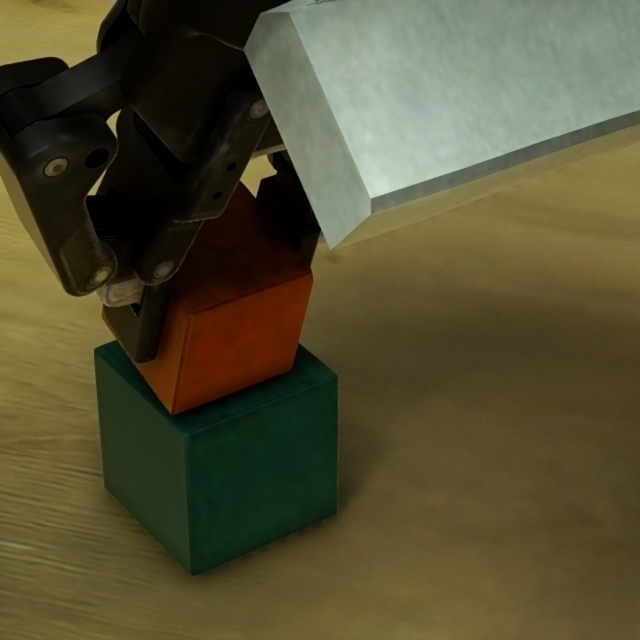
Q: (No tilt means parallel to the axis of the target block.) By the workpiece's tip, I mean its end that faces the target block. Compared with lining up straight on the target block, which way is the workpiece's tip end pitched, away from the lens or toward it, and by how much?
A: Away from the lens, 15°
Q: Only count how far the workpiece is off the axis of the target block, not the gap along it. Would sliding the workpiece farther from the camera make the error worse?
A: No
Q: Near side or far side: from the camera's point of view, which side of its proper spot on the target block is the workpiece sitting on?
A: Near side
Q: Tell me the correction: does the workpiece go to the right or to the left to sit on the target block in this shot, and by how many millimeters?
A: To the right, 5.0 millimeters
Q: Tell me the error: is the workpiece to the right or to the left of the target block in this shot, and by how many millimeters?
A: To the left, 5.0 millimeters
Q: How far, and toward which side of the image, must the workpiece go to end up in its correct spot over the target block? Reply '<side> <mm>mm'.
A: right 5.0mm
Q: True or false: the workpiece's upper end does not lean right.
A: false
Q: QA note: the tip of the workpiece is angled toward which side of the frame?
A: Left
